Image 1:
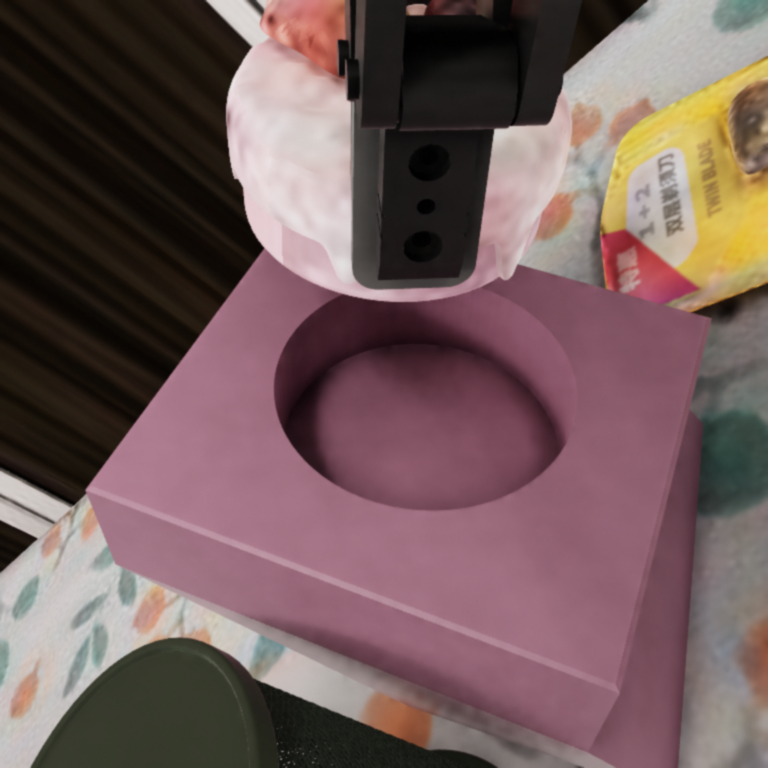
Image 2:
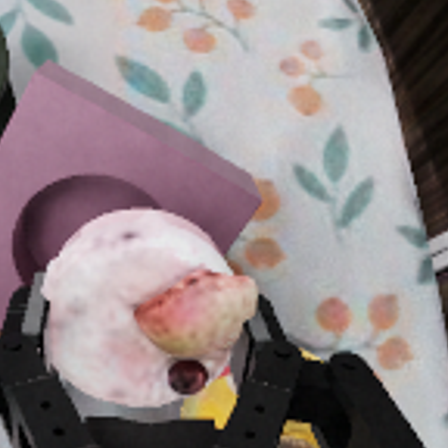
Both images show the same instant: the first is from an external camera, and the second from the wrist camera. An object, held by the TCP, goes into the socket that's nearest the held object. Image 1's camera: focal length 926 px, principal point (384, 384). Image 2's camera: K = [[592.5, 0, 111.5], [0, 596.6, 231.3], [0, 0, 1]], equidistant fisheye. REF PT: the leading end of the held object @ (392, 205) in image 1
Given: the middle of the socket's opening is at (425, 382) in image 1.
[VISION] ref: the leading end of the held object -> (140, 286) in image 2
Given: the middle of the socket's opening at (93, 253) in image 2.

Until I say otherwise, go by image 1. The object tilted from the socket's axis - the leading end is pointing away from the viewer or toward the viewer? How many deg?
toward, 1 deg
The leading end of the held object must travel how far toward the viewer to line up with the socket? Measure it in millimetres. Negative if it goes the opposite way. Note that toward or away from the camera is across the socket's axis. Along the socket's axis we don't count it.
19
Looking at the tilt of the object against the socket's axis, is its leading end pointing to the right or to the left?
left
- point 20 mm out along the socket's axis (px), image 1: (430, 320)
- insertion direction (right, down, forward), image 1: [-0.02, 0.65, 0.76]
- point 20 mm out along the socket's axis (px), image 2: (88, 277)
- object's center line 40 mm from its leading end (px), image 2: (138, 359)
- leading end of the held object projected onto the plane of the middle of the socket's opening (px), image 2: (142, 241)
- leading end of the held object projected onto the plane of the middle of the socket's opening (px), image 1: (388, 321)
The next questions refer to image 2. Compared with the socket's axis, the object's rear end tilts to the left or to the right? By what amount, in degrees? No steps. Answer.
right, 1 deg
